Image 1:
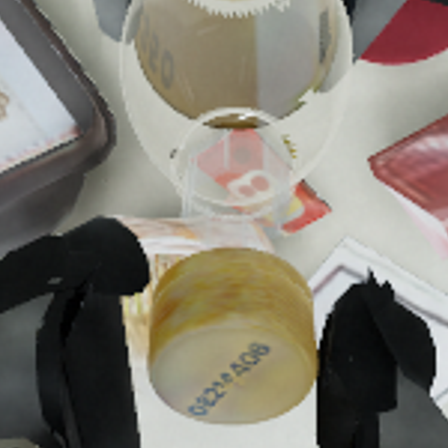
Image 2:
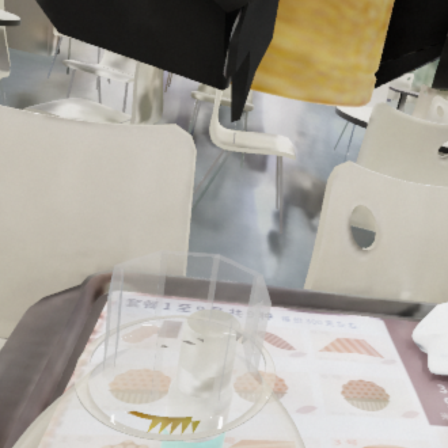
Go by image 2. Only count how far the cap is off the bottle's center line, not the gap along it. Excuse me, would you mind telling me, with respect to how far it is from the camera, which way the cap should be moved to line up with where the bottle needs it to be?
Farther from the camera
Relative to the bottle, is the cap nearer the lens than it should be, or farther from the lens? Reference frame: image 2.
Nearer
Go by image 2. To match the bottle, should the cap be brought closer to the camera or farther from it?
Farther
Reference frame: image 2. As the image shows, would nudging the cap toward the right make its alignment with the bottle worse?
Yes
